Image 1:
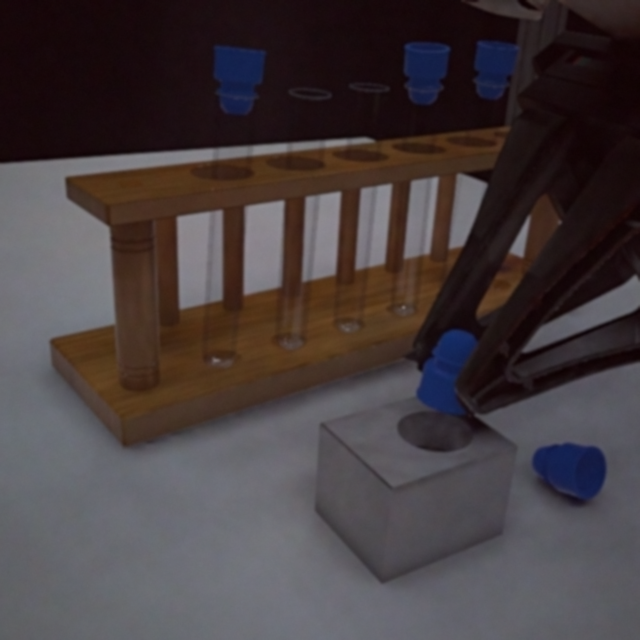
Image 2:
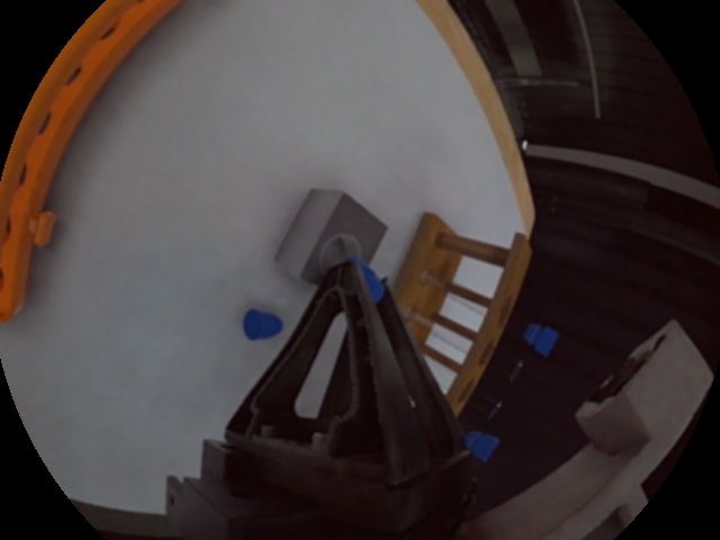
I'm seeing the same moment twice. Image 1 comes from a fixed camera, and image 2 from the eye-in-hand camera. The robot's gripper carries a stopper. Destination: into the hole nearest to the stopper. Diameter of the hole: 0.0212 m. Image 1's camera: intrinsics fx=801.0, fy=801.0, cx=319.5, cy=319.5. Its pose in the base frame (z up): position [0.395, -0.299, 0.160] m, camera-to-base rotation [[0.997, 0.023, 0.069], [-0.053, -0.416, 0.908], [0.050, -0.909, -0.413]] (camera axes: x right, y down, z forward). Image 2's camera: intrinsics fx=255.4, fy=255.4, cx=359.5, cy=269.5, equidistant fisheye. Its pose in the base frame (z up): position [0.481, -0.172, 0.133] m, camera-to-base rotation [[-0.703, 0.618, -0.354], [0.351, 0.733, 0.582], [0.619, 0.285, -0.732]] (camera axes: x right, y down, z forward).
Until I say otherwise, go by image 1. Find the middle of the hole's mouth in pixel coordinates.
(434, 430)
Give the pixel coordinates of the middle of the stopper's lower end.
(444, 399)
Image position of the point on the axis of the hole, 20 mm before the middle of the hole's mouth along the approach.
(443, 367)
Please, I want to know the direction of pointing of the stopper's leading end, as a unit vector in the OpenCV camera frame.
[-0.18, 0.92, 0.35]
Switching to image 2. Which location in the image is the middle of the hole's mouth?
(341, 258)
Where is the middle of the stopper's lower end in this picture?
(350, 274)
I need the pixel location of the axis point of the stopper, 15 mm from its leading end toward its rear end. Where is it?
(369, 289)
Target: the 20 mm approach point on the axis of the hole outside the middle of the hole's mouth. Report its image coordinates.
(369, 271)
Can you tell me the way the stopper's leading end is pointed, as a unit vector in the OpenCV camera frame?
[-0.54, -0.40, 0.74]
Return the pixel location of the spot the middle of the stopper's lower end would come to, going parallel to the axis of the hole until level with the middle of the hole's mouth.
(340, 269)
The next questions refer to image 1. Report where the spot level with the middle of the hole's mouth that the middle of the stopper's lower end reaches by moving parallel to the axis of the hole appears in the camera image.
(441, 422)
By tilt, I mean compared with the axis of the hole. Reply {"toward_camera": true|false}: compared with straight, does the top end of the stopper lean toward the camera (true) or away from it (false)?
{"toward_camera": false}
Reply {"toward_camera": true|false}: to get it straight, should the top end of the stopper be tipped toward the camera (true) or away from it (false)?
{"toward_camera": true}
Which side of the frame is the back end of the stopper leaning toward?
Right
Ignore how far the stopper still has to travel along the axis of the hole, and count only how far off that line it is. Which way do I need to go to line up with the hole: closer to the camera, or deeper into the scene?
Closer to the camera.
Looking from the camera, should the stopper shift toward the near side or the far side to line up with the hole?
Near side
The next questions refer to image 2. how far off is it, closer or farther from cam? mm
farther, 2 mm
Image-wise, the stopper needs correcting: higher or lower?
Higher
